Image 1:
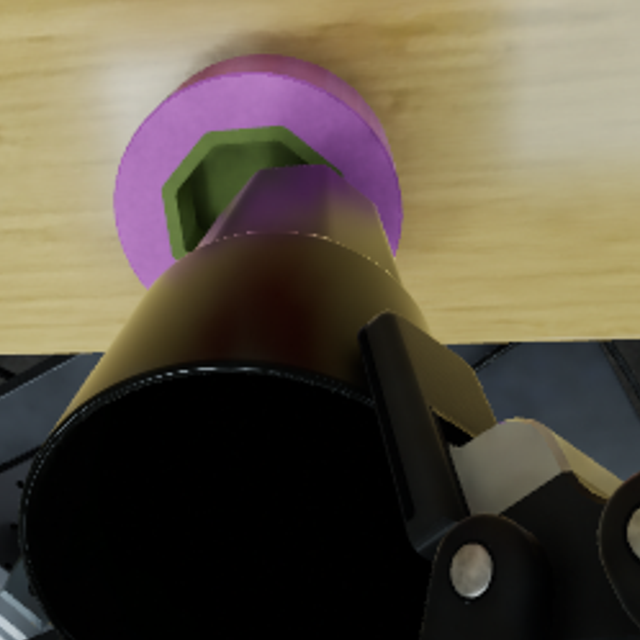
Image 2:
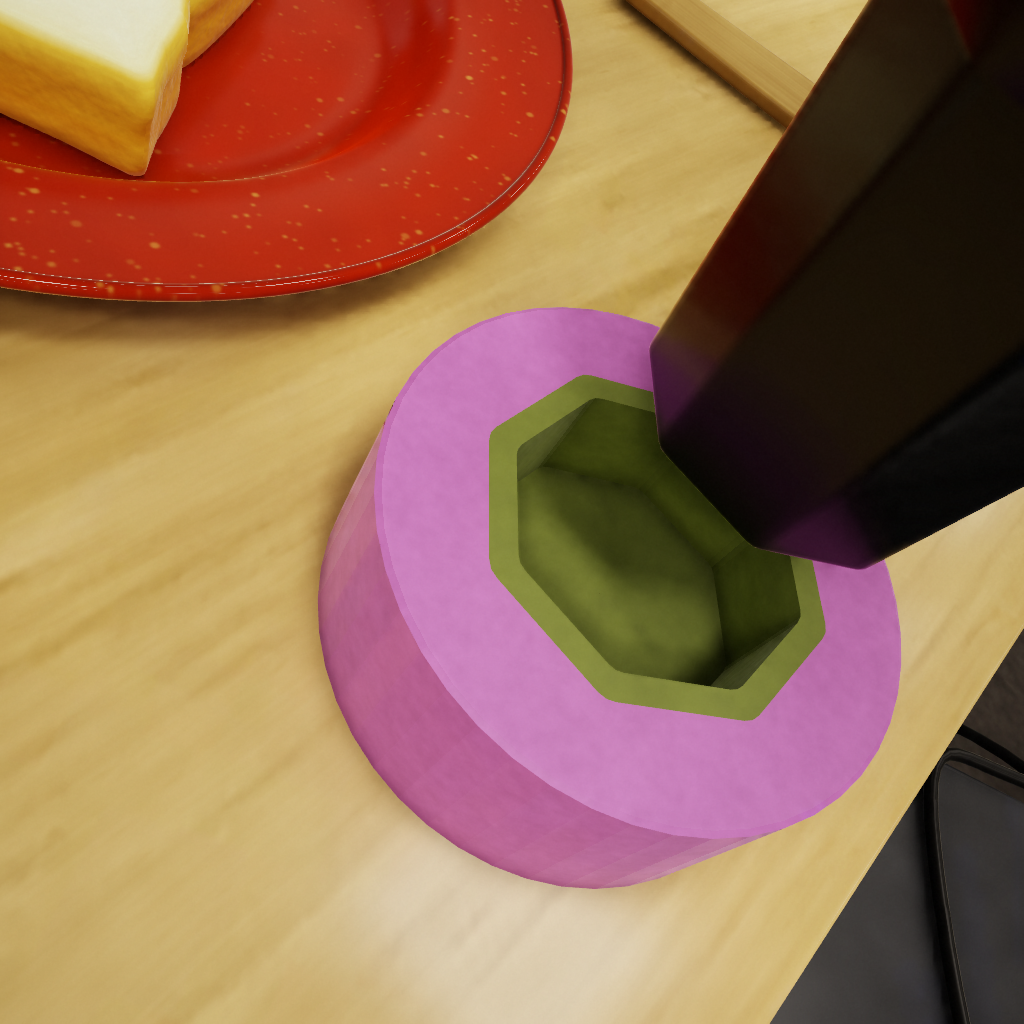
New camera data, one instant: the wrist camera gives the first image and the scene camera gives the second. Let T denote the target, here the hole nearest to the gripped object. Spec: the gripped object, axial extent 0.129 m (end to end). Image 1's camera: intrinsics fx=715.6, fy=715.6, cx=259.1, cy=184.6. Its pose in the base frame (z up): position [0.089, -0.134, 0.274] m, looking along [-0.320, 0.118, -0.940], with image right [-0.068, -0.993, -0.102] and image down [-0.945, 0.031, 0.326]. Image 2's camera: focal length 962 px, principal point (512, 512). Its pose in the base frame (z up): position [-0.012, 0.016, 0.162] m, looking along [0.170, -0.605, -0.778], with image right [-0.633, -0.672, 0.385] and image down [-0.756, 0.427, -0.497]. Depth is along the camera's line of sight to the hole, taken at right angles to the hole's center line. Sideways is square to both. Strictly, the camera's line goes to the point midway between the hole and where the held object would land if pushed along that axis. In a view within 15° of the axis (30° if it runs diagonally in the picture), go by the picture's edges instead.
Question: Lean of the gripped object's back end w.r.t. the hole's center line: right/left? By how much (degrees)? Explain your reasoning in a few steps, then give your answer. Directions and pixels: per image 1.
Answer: Leading end at (299, 238)
50 mm back along its center line: (288, 316)
If it were straight, that would be at (290, 315)
The difference has a component of 2.0 px left
At about 3.87 px/mm, that's 2.0 / 3.87 = 0.5 mm
Its back end leans asin(0.5 / 50) = 1° that way, so its leading end points right
Final answer: Left, 1°
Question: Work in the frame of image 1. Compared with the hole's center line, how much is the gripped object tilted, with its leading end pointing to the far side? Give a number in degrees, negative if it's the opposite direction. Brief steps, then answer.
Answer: Leading end at (299, 238)
50 mm back along its center line: (288, 316)
If it were straight, that would be at (290, 315)
The difference has a component of 1.5 px to the far side
At about 3.41 px/mm, that's 1.5 / 3.41 = 0.4 mm
Its back end leans asin(0.4 / 50) = 0° that way
Final answer: 0
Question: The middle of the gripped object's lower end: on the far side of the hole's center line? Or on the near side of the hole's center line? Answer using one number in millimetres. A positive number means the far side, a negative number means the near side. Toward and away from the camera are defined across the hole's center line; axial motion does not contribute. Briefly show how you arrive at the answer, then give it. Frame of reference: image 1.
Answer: Image 1: leading end at (299, 238), hole at (255, 216)
Image 2: leading end at (781, 431), hole at (661, 534)
Let g be the gap along the axis, d the offset away from image 1's camera, and s the offset to the right in image 1
s ≈ 16.4 mm
In image 1 it looks 2.7 mm out along the axis: 0.38 g + 0.92 d - 0.08 s = 2.7
In image 2 it looks 26.4 mm out along the axis: 0.69 g - 0.23 d + 0.68 s = 26.4
Solving: g = 20.7 mm, d = -4.2 mm
Final answer: -4.2
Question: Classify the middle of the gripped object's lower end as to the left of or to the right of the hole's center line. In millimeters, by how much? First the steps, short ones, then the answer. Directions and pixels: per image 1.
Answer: Leading end at (299, 238), hole at (255, 216)
Gap along the axis ≈ 20.5 mm
Pushed straight in, it lands at (302, 215)
Its miss has a component of 46.3 px right
Scale that way ≈ 2.83 px/mm
Offset = 46.3 / 2.83 = 16.4 mm
Final answer: Right, 16.4 mm
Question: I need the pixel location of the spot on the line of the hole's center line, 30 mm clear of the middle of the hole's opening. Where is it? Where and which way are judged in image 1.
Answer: (244, 251)
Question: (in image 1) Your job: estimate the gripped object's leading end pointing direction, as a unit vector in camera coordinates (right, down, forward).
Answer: [0.11, -0.33, 0.94]
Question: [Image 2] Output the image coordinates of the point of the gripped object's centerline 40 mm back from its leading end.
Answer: (957, 269)
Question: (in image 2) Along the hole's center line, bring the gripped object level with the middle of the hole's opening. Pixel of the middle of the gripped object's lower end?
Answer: (714, 494)
